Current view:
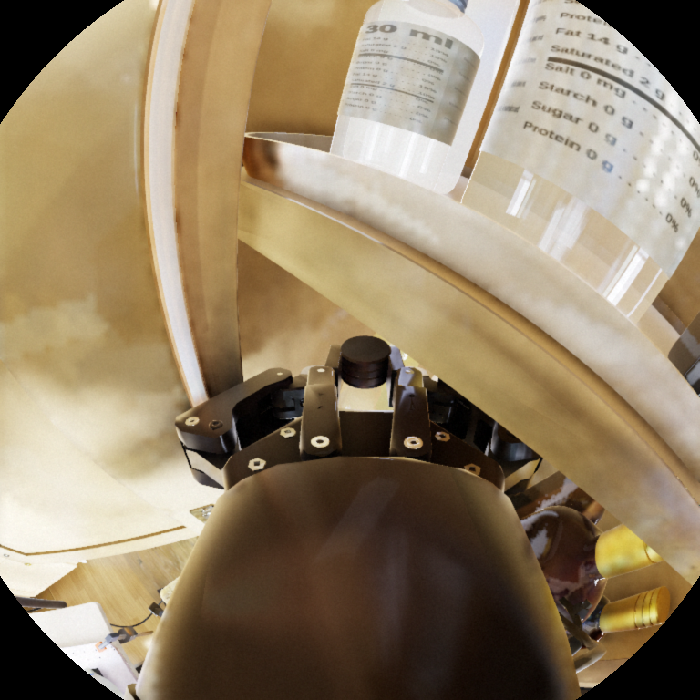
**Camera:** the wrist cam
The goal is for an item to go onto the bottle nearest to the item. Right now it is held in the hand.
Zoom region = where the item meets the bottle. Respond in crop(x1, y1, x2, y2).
crop(290, 320, 390, 420)
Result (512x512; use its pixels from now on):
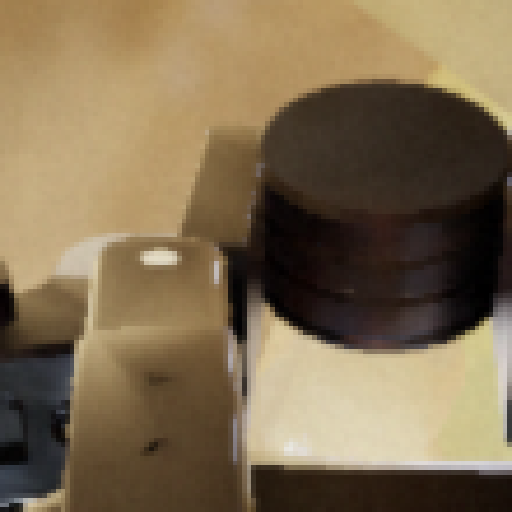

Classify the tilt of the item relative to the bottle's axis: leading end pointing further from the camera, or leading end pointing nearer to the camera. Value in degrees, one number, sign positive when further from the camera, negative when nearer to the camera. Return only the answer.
-9

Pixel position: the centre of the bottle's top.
(370, 347)

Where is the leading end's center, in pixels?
(381, 273)

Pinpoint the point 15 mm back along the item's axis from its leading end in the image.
(385, 165)

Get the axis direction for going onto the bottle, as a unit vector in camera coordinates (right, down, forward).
[-0.22, 0.68, 0.70]

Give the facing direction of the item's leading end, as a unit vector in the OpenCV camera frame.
[0.00, 0.84, 0.54]

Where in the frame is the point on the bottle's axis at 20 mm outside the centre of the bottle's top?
(414, 246)

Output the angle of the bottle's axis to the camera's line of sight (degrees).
40°

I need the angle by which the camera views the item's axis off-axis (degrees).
53°

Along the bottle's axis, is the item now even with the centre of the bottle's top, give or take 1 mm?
no

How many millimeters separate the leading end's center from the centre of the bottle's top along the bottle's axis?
14.3 mm

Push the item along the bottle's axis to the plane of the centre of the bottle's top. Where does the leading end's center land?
(352, 344)
